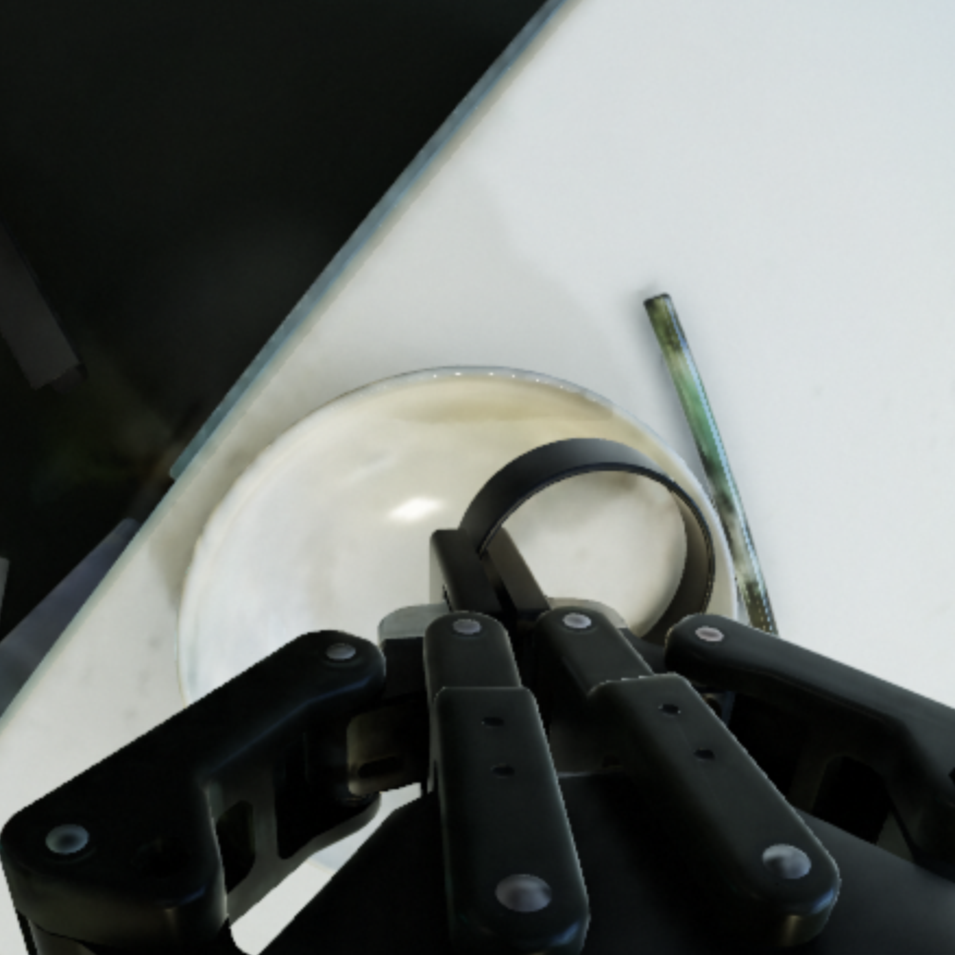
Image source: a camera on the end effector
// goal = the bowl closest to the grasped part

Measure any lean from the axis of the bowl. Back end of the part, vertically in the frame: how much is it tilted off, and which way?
10°, down
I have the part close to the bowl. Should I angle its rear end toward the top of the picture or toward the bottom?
Top
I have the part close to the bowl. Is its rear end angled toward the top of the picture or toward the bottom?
Bottom
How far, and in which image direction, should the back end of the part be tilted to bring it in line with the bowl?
2° to the left
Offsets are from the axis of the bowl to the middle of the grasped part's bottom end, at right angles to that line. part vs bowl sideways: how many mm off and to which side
13 mm, right
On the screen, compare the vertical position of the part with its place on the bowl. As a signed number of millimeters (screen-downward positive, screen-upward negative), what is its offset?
-35 mm
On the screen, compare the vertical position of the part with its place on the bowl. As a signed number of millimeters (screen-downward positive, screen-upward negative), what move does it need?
+35 mm
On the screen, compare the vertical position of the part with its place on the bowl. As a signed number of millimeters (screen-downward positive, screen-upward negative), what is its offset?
-35 mm
